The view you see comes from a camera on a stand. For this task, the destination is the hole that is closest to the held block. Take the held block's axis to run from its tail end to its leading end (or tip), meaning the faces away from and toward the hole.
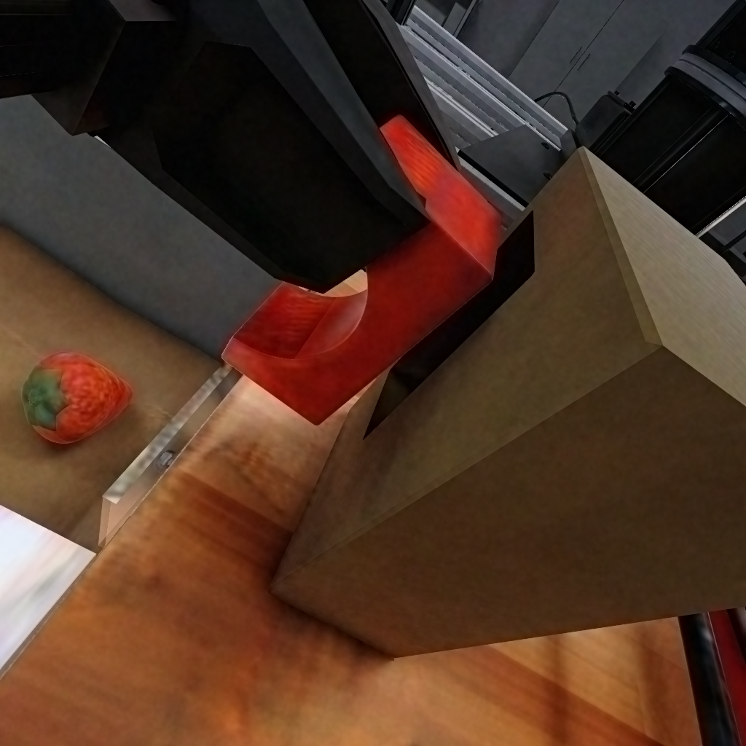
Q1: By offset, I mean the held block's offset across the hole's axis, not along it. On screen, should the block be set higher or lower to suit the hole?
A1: higher
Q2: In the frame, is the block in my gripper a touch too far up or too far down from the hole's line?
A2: down
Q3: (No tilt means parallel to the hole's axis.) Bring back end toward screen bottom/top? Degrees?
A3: Toward screen bottom, 6°
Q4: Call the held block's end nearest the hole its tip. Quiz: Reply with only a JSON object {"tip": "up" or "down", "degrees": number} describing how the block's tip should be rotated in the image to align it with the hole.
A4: {"tip": "up", "degrees": 6}
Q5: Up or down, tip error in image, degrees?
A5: Down 6°
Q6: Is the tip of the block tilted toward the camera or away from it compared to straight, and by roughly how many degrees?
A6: Away from the camera, 4°
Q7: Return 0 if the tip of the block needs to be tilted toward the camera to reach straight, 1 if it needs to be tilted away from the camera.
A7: 0
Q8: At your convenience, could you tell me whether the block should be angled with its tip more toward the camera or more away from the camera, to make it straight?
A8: Toward
